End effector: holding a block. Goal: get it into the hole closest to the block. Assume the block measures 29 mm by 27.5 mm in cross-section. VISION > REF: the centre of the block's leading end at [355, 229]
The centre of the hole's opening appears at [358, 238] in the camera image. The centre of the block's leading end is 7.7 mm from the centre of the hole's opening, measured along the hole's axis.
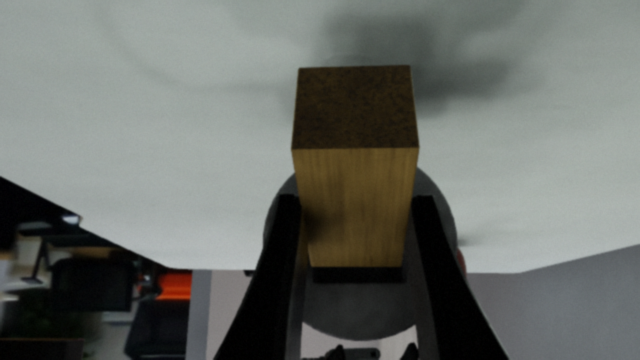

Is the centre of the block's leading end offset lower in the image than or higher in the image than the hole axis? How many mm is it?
higher, 2 mm

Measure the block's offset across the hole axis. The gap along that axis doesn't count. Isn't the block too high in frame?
Yes

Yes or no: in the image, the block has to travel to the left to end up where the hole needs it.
No

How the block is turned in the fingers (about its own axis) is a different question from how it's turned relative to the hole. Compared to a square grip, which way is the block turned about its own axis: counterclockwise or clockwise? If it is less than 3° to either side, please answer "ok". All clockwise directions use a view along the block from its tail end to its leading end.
ok

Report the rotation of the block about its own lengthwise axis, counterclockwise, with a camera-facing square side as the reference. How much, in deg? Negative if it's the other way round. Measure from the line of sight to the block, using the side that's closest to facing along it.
0

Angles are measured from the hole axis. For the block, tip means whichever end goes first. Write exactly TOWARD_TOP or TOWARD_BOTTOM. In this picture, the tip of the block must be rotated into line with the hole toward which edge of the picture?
TOWARD_TOP

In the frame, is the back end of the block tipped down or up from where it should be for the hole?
up
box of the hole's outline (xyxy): [312, 195, 407, 283]
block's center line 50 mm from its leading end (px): [354, 127]
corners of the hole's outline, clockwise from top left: [313, 197], [403, 195], [407, 283], [312, 283]
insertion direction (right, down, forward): [0.07, 0.28, 0.96]
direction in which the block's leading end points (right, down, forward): [0.06, 0.59, 0.80]
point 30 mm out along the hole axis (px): [359, 221]
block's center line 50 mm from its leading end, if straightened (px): [354, 190]
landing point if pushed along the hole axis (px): [355, 233]
